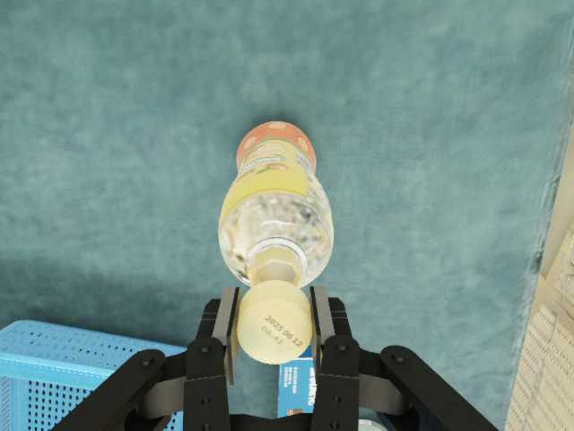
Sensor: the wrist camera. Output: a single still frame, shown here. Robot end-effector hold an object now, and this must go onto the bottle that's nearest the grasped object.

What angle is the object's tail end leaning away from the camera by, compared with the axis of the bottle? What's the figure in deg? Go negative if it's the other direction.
-5
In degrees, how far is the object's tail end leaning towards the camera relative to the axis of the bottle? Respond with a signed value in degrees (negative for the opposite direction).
5
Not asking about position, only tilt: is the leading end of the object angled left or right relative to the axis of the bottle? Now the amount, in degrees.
right, 1°
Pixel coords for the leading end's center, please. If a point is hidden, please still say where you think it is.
(275, 311)
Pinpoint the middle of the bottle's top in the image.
(276, 281)
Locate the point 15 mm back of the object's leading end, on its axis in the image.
(274, 331)
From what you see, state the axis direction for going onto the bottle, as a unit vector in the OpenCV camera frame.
[-0.02, -0.40, 0.92]
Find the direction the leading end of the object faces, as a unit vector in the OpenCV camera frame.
[-0.01, -0.33, 0.94]
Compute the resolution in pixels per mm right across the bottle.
2.1
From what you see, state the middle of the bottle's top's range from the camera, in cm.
21.7 cm
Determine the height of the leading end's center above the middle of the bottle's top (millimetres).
23.5 mm
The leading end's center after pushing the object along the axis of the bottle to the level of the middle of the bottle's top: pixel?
(275, 282)
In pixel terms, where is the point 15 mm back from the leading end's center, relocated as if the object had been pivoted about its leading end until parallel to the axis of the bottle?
(275, 334)
